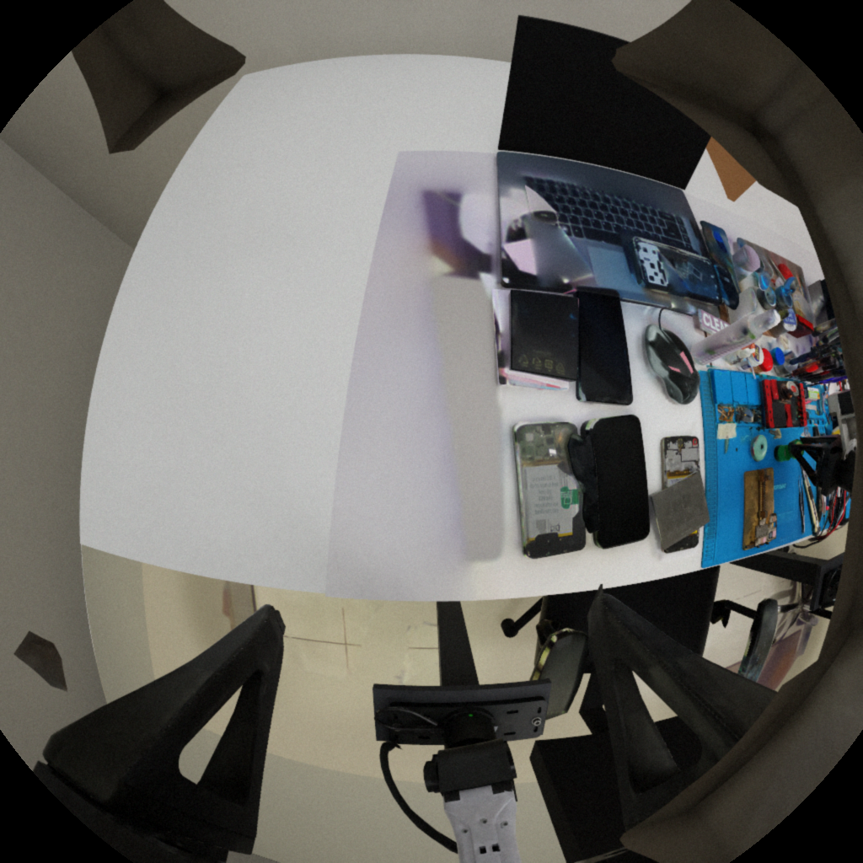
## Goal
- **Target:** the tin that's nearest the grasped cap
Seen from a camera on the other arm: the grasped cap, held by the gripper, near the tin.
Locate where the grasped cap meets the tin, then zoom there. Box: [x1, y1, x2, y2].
[740, 420, 840, 520]
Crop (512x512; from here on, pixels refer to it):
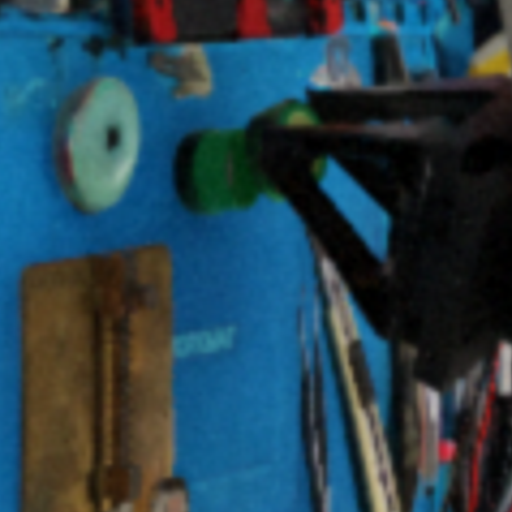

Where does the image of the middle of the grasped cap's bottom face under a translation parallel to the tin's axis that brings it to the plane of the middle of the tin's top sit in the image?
[248, 159]

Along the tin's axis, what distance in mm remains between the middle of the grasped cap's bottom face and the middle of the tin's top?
10.1 mm

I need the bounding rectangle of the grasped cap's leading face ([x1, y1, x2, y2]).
[244, 112, 295, 202]

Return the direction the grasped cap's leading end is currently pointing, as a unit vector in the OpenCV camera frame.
[0.06, 0.33, 0.94]

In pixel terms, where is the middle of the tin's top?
[244, 168]

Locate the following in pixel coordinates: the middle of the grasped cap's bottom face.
[270, 157]

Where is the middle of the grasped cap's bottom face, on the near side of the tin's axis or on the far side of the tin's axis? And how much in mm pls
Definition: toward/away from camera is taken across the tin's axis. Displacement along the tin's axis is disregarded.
Can't tell exactly from this view: somewhere between 2.0 mm to the near side and 11.0 mm to the far side. I'd look again from closer, or from another side.

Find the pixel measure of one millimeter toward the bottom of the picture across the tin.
3.1

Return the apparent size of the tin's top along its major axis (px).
83

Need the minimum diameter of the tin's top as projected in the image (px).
39

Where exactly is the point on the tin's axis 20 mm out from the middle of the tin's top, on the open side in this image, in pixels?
[288, 164]

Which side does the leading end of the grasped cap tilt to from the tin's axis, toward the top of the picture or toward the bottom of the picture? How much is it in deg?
14° down

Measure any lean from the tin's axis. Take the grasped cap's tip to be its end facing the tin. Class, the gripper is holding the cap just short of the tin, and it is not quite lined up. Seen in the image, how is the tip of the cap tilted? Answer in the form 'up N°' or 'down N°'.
down 14°
